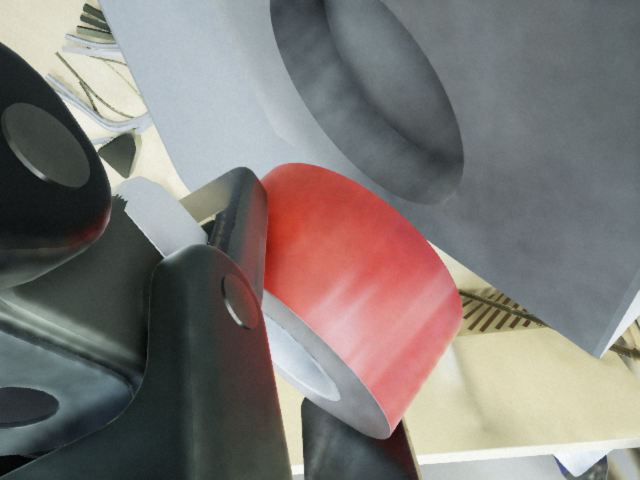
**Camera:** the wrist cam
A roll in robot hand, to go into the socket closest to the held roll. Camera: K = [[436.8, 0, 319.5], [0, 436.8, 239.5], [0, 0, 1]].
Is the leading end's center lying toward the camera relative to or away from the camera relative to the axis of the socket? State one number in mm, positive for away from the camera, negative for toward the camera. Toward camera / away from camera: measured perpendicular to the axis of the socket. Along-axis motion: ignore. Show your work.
Leading end at (352, 260), socket at (357, 101)
Gap along the axis ≈ 19.7 mm
Pushed straight in, it lands at (416, 202)
Its miss has a component of 19.4 px away from the camera
Scale that way ≈ 1.99 px/mm
Offset = 19.4 / 1.99 = 9.7 mm
Answer: 9.7
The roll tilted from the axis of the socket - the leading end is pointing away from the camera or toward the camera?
away
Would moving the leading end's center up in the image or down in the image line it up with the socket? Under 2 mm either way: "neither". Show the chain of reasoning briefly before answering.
Leading end at (352, 260), socket at (357, 101)
Gap along the axis ≈ 19.7 mm
Pushed straight in, it lands at (416, 202)
Its miss has a component of 115.7 px down in the image
Scale that way ≈ 4.75 px/mm
Offset = 115.7 / 4.75 = 24.4 mm
Answer: up
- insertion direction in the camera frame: [0.74, -0.65, 0.18]
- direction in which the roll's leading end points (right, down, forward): [0.62, -0.66, 0.41]
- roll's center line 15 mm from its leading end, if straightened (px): (300, 307)
